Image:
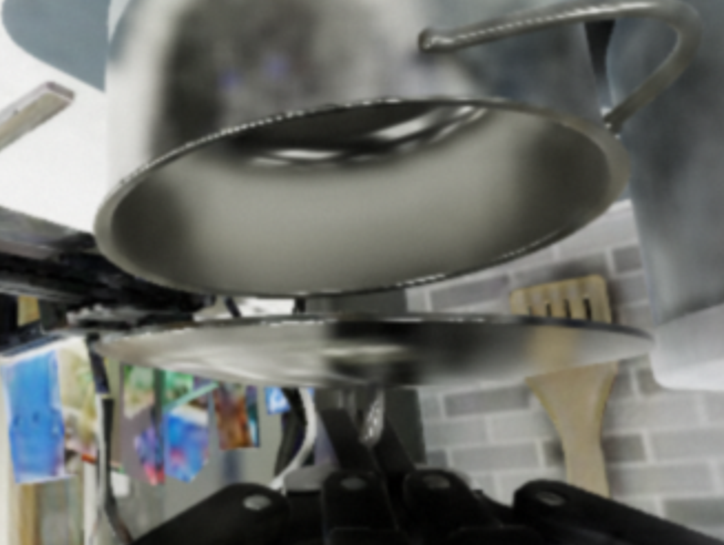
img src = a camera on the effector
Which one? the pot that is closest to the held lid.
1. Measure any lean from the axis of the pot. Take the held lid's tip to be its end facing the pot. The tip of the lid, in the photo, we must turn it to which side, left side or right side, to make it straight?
left
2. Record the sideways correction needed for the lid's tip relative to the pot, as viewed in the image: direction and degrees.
Left, 4.8°
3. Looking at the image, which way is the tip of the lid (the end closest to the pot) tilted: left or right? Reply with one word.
right
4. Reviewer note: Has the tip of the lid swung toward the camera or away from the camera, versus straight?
The tip has swung 4.2° toward the camera.
